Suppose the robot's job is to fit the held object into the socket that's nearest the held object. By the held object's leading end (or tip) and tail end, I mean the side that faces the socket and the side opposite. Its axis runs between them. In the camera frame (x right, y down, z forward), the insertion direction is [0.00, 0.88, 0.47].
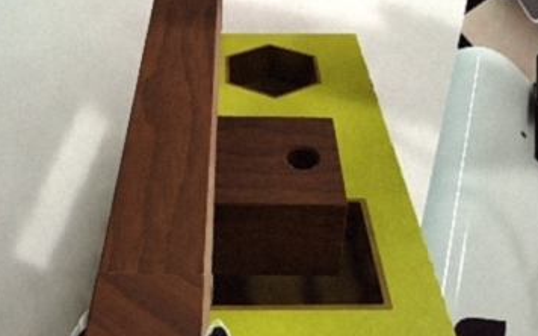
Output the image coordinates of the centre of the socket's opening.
(291, 249)

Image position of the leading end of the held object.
(260, 226)

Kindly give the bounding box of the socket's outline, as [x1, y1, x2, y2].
[210, 201, 384, 305]

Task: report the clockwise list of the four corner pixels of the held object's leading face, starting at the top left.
(191, 181), (325, 183), (339, 277), (184, 274)

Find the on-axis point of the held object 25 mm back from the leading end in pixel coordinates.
(264, 137)

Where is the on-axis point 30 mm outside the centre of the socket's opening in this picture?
(297, 137)

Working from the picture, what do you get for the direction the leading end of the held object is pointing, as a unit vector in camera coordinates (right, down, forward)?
[-0.02, 0.86, 0.52]

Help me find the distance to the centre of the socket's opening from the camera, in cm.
17.2 cm

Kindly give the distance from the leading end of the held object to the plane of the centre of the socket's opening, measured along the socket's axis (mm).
3

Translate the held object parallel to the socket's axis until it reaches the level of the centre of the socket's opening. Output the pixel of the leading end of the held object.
(260, 236)

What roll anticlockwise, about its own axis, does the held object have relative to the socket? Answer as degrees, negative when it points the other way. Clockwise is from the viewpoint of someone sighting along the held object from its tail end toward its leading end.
-0.9

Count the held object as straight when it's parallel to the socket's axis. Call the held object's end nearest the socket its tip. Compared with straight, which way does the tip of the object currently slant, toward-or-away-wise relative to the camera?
Away from the camera

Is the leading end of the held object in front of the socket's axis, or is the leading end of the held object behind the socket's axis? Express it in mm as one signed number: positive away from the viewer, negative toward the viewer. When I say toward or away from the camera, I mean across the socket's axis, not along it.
3

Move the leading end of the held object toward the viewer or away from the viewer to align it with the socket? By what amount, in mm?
3 mm toward
